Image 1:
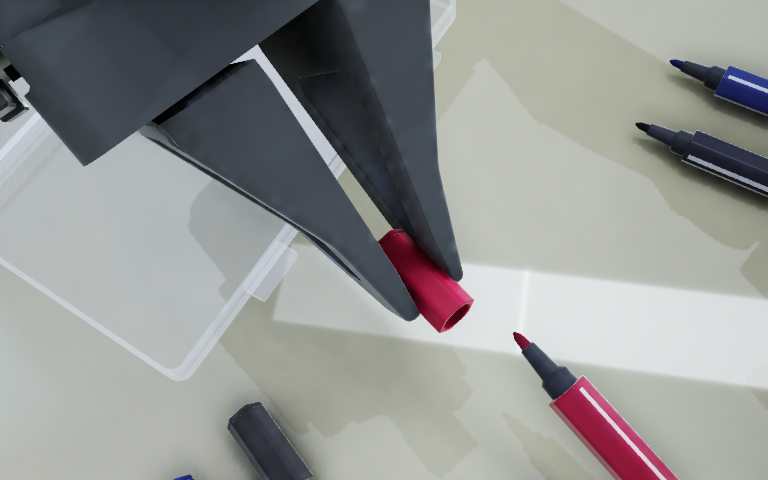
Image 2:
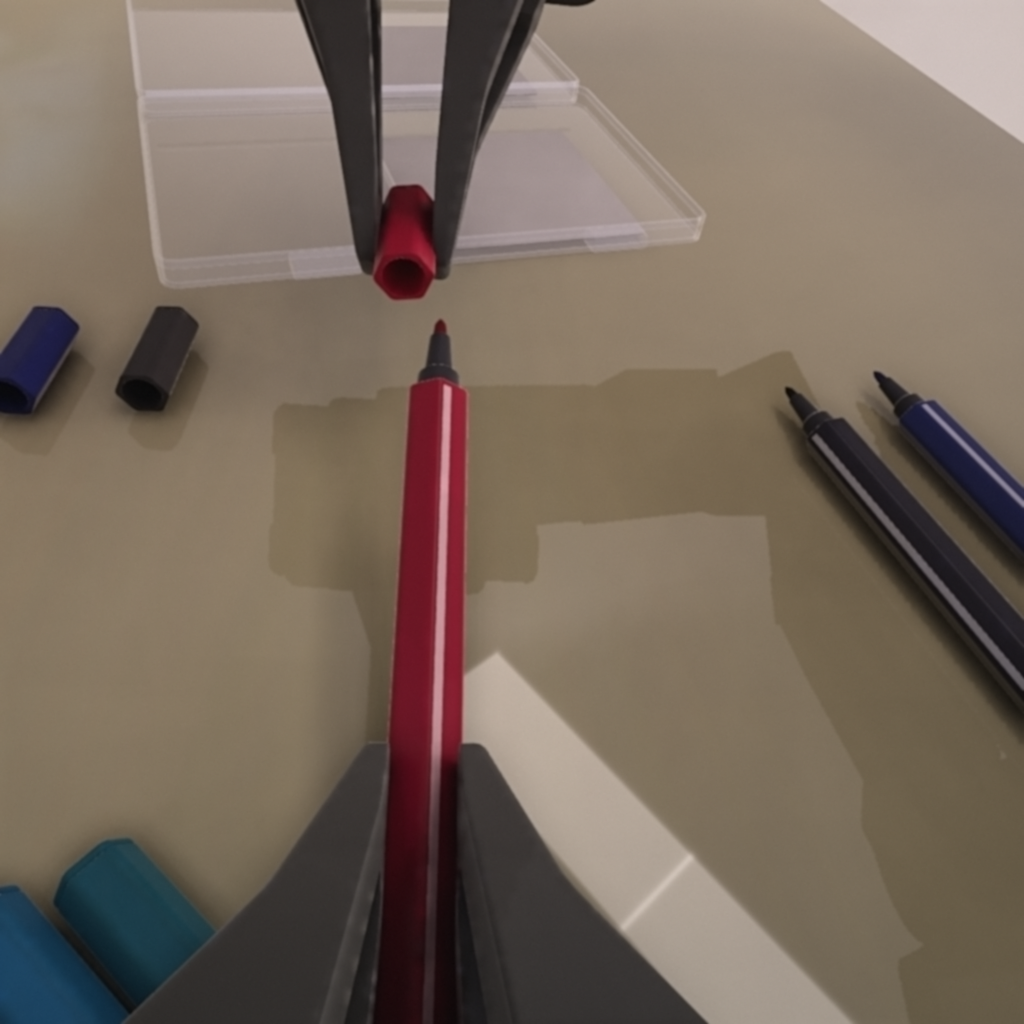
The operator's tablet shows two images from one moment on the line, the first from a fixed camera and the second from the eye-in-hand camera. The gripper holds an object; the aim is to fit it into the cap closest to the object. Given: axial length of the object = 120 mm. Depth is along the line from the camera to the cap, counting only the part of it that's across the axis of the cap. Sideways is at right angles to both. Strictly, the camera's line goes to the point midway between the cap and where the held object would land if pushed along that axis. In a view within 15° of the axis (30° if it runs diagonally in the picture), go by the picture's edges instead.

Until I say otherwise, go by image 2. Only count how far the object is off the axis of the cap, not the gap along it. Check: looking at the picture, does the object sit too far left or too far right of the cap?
Too far right

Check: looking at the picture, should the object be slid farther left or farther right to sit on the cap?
Farther left

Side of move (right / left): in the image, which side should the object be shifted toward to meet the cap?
Left

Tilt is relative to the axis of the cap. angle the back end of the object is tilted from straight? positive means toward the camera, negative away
-11.1°

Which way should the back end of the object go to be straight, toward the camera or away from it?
Toward the camera, by 11.1°.
